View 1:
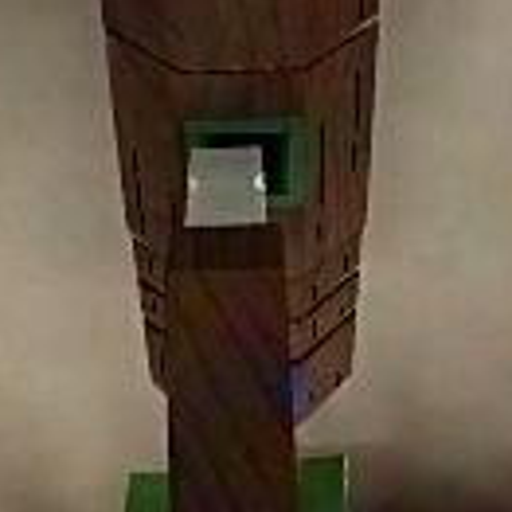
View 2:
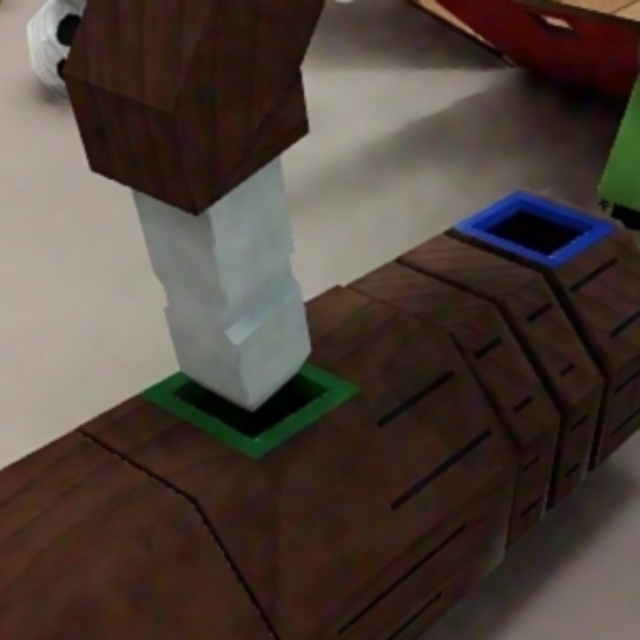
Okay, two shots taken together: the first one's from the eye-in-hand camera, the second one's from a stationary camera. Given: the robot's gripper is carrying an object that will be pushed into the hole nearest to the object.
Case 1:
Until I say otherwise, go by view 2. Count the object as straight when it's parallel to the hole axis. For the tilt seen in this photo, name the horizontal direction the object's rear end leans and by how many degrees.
Left, 9°
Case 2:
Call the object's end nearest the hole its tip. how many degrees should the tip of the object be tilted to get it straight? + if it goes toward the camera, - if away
+10°
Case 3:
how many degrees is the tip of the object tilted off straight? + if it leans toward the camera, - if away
-10°
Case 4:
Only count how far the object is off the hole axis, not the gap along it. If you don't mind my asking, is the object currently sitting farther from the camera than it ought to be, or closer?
closer
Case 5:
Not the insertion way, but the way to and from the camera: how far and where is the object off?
4.9 mm too close to the camera
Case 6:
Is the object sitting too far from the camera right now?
No
